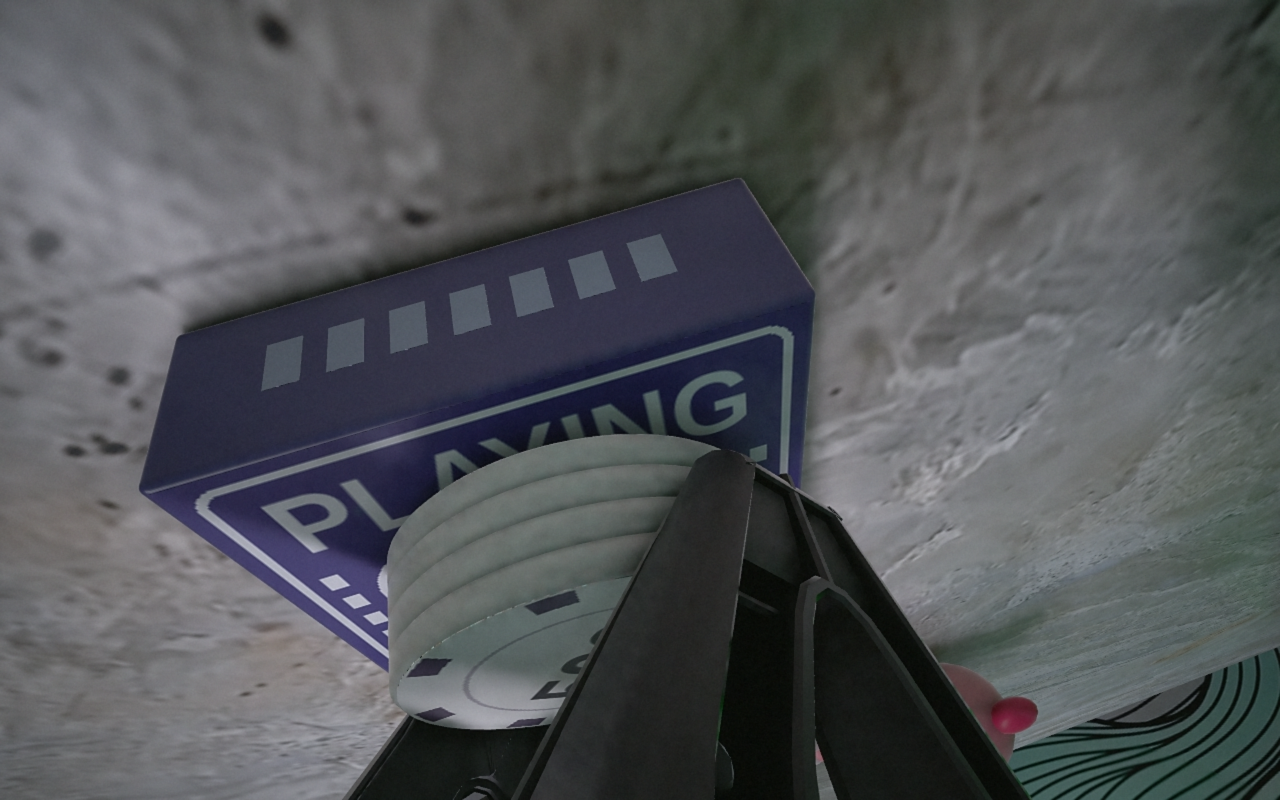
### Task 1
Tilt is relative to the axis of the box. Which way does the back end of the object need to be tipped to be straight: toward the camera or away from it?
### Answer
The back end needs to be tipped toward the camera.
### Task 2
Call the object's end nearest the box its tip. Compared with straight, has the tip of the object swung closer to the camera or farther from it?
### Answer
closer
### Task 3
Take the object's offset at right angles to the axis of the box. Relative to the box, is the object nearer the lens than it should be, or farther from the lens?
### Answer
Nearer
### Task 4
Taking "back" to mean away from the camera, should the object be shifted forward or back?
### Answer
back
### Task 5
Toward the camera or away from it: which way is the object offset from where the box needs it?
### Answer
Toward
